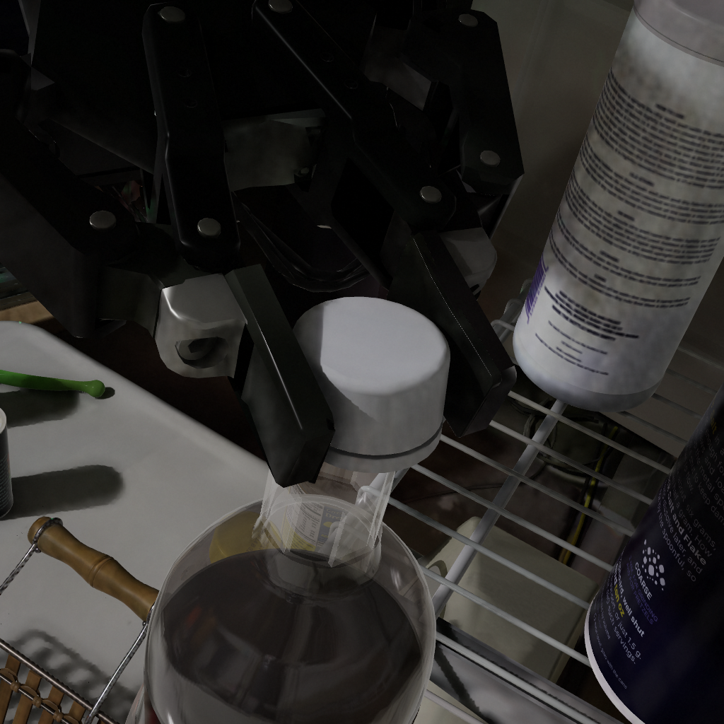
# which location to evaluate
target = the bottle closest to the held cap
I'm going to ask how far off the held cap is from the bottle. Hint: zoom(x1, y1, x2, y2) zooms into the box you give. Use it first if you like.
zoom(210, 240, 500, 530)
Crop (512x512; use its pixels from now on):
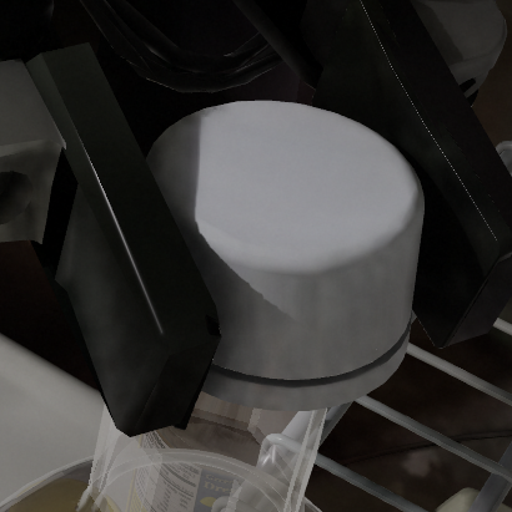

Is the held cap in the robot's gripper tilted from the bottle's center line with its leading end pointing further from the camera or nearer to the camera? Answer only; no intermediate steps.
nearer

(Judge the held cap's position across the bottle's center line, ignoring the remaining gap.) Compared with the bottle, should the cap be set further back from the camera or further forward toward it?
Further forward

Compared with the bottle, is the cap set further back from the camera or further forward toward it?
Further back
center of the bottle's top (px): [220, 394]
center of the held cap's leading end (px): [269, 318]
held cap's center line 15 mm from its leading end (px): [283, 212]
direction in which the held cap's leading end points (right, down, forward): [-0.10, 0.80, 0.59]
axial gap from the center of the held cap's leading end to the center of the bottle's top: 10 mm
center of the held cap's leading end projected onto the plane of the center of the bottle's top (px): [254, 376]
